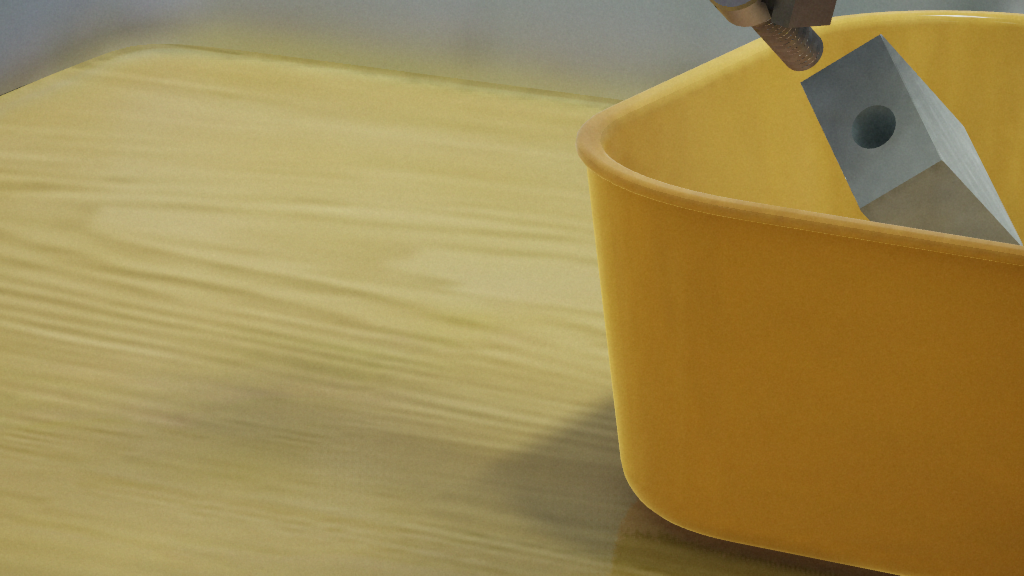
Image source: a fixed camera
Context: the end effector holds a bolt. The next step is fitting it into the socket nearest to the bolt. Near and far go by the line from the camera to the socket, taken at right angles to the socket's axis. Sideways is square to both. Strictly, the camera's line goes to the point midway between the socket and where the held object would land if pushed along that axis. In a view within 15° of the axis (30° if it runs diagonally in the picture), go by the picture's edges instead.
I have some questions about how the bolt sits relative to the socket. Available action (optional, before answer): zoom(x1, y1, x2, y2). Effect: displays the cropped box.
zoom(690, 0, 950, 260)
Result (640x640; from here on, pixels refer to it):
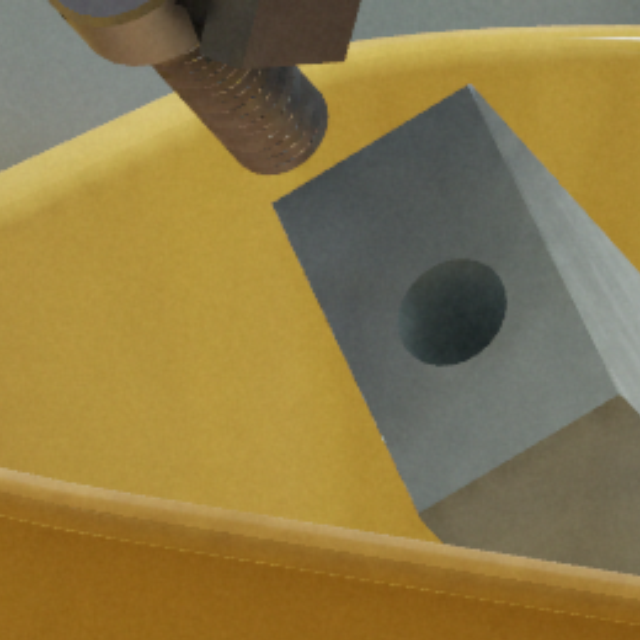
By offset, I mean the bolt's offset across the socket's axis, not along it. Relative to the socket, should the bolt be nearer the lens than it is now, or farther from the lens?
Nearer
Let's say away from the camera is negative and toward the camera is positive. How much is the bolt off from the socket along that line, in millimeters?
-9.2 mm
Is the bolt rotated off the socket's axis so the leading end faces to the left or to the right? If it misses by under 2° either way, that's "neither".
neither
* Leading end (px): (281, 129)
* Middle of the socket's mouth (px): (452, 312)
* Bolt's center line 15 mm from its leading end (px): (196, 34)
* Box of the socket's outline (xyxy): [397, 258, 506, 366]
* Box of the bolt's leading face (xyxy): [231, 81, 331, 178]
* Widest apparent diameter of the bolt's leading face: 108 px
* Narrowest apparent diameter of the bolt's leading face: 88 px
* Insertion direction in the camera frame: [0.45, 0.38, 0.81]
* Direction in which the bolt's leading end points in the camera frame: [0.44, 0.38, 0.81]
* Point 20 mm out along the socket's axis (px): (338, 191)
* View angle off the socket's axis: 34°
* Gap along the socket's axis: 17.0 mm
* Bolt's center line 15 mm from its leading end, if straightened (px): (193, 35)
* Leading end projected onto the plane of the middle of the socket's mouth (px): (378, 233)
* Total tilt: 1°
